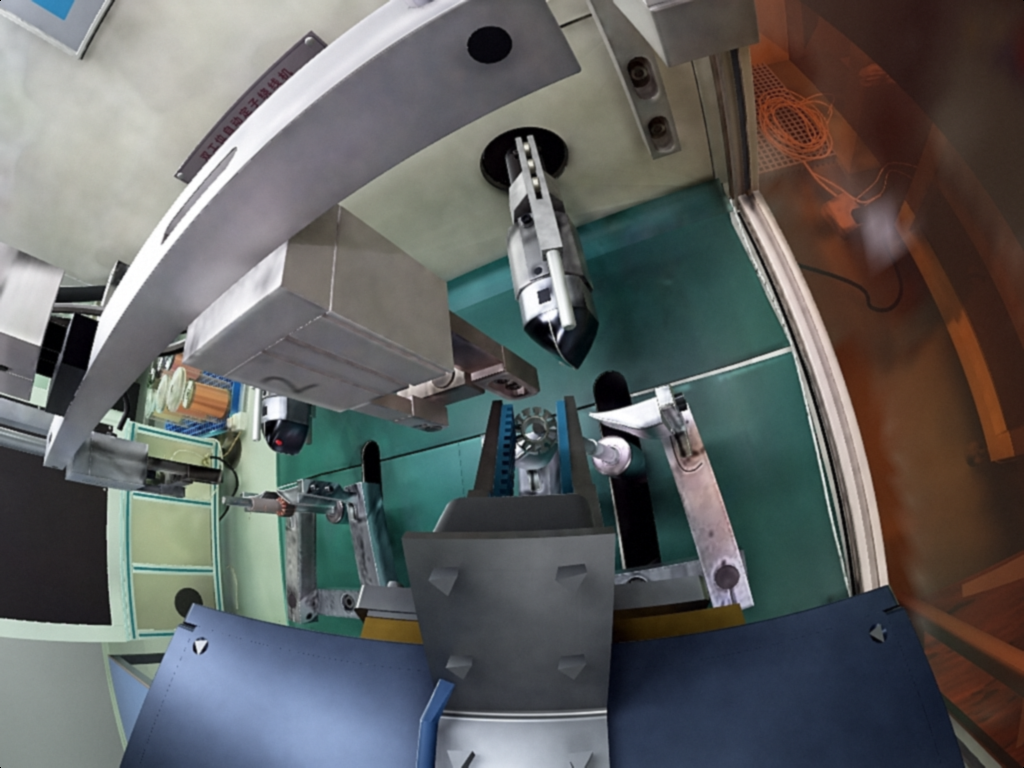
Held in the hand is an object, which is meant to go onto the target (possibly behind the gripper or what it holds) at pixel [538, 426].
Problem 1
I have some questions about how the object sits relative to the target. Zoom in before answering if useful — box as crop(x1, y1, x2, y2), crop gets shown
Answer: crop(480, 370, 580, 470)
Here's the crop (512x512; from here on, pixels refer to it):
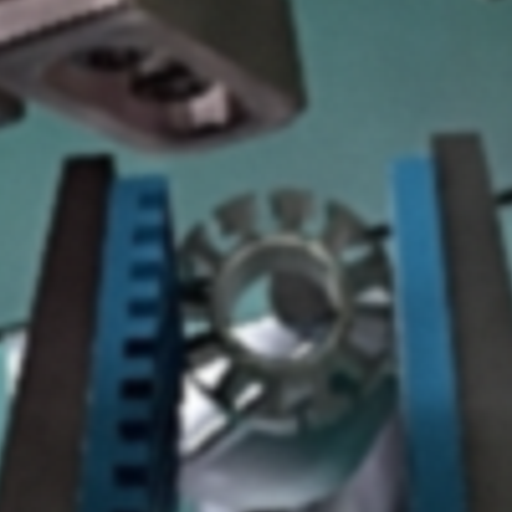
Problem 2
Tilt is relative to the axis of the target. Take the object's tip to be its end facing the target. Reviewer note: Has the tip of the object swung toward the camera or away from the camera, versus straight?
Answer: The tip has swung 21° away from the camera.
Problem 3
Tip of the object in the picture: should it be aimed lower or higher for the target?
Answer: higher
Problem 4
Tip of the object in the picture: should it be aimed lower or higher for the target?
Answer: higher
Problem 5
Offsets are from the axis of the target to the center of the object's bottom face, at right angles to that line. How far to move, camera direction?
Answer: 2.2 mm away from the camera.
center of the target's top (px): [301, 287]
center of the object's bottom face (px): [285, 323]
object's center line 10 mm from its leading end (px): [281, 304]
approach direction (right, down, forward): [0.46, 0.25, 0.85]
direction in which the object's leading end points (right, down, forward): [0.08, 0.25, 0.96]
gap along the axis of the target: 5.0 mm
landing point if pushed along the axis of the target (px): [311, 333]
